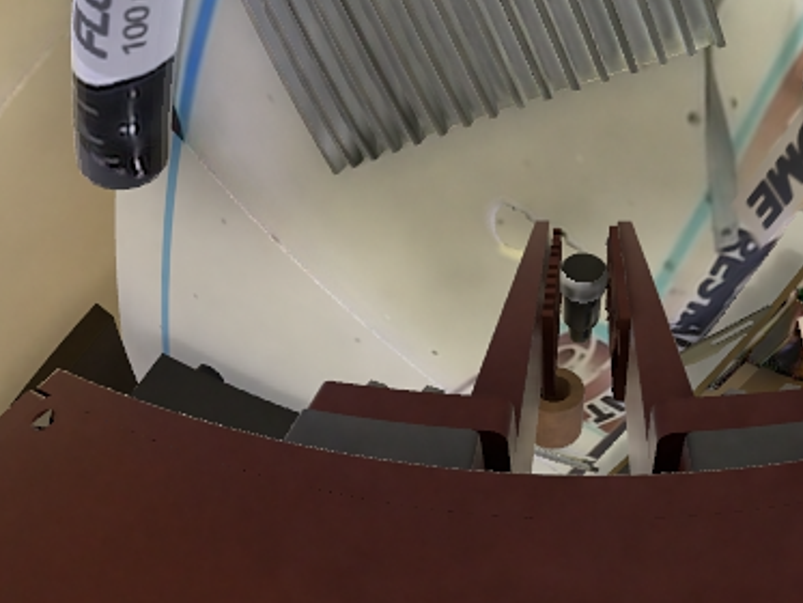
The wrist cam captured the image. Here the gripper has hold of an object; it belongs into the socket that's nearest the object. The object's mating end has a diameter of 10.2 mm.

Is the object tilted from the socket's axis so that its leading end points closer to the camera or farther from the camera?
farther

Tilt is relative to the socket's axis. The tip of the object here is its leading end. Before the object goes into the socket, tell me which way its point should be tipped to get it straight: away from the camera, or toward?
Toward

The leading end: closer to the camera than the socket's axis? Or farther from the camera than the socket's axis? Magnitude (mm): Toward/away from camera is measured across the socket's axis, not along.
closer, 8.0 mm

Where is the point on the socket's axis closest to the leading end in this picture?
[554, 315]

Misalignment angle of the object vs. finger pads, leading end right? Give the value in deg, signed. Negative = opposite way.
-1.7

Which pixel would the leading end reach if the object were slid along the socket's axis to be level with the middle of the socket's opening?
[576, 406]

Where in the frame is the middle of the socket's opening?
[553, 388]

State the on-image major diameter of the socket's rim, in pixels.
36 px

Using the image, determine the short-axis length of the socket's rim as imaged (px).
27 px

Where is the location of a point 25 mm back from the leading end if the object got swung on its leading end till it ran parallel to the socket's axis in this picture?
[583, 263]

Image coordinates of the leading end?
[580, 333]

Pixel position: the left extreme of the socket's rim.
[535, 387]

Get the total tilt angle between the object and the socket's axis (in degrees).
10.1 degrees
